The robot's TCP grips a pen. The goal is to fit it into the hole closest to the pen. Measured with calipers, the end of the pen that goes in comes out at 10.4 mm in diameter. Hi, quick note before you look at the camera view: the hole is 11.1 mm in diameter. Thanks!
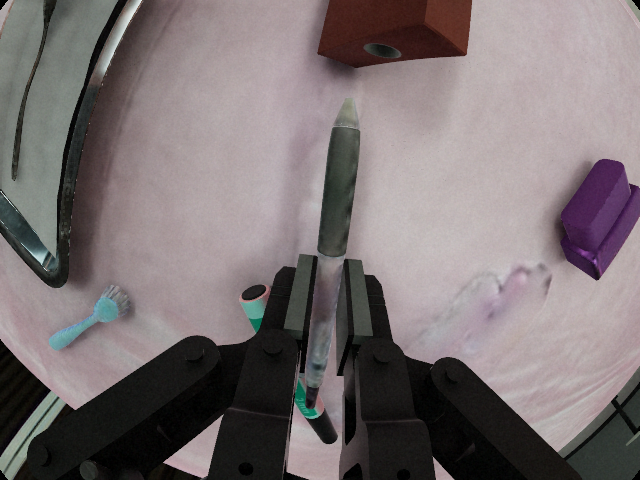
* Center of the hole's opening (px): [382, 51]
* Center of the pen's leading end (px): [349, 98]
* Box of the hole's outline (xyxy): [365, 44, 398, 57]
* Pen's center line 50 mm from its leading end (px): [332, 243]
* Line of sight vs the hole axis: 68.5°
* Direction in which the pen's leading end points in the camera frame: [0.10, -0.94, -0.33]

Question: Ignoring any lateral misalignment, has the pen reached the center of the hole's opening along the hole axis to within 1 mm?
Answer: No
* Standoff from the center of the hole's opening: 0.0191 m
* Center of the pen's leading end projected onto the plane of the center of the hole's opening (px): [360, 46]
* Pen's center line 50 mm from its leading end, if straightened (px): [320, 241]

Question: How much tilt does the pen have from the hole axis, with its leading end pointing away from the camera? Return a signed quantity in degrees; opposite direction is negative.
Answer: 0.6

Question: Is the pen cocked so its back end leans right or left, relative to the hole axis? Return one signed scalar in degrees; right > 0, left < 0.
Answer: 5.1

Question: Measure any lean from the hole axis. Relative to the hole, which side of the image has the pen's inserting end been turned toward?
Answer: Left

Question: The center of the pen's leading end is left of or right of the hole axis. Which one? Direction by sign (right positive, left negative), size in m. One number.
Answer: -0.0073
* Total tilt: 5.2°
